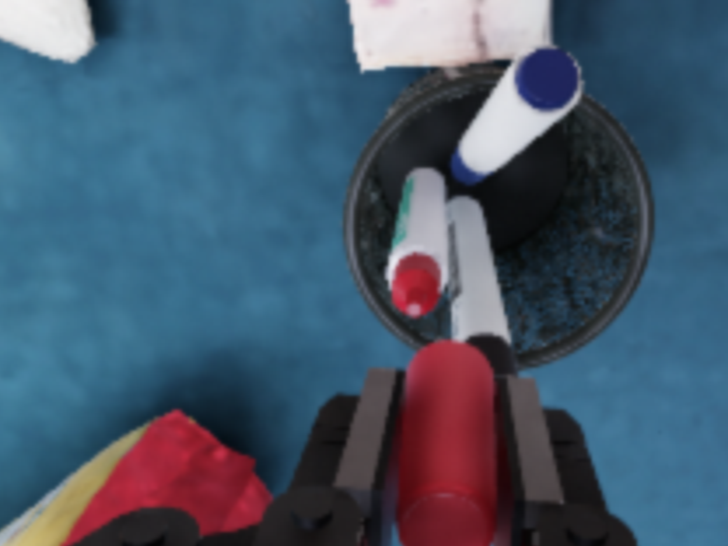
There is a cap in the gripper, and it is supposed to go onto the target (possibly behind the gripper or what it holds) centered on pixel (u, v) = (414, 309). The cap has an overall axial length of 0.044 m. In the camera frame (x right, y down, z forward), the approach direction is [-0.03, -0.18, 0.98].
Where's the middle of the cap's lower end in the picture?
(449, 380)
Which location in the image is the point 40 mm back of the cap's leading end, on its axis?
(446, 513)
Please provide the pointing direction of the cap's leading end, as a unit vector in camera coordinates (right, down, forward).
[0.03, -0.17, 0.98]
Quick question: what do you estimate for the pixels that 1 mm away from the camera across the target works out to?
4.0
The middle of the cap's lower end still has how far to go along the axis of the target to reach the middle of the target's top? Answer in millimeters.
28.9 mm
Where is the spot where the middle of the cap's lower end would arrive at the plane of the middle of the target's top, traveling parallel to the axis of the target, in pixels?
(443, 320)
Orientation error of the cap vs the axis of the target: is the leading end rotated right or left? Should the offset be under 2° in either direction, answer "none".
right
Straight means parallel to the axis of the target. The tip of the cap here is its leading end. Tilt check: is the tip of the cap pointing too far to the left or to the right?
right
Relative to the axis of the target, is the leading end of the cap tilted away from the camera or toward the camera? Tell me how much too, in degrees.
away, 1°
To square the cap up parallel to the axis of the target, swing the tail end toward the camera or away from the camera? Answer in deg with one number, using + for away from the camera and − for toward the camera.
1
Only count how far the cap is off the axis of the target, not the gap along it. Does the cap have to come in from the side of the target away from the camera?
Yes
